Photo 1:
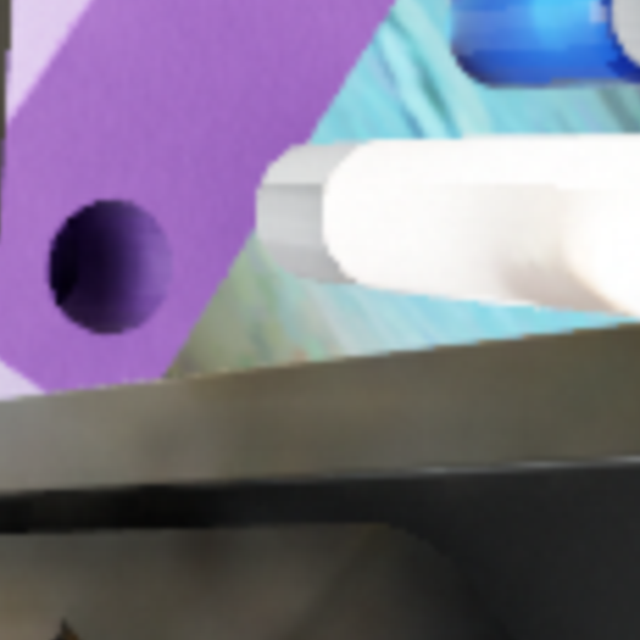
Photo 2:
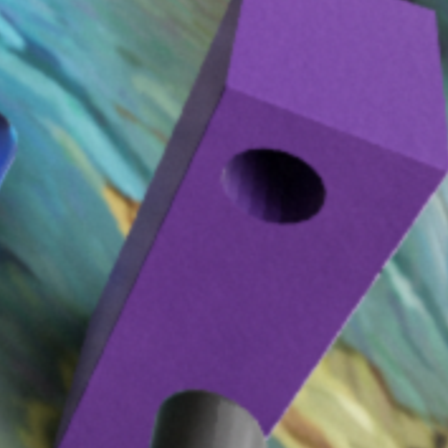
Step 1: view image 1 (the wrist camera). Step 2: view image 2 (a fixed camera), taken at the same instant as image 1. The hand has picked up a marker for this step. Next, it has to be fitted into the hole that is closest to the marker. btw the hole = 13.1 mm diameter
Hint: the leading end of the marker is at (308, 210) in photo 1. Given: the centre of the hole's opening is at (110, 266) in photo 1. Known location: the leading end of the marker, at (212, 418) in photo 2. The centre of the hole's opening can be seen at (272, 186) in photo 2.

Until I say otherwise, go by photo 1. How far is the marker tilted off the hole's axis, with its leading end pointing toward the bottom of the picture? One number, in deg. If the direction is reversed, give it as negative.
-1

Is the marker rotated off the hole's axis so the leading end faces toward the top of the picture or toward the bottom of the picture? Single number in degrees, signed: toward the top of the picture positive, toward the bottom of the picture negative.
1

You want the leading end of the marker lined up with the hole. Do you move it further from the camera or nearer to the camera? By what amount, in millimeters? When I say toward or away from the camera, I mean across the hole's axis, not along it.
nearer, 5.4 mm

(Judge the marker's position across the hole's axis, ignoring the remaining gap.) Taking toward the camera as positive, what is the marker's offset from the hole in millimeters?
-5.4 mm

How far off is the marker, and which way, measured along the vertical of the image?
5.8 mm toward the top

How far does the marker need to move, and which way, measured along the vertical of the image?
5.8 mm toward the bottom

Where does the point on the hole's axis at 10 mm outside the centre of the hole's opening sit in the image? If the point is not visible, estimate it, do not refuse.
(149, 269)

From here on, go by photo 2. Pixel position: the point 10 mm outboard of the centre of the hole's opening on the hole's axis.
(266, 239)

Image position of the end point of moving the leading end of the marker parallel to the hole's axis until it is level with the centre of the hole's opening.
(242, 219)

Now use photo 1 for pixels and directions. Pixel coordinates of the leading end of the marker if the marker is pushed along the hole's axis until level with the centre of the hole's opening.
(164, 209)
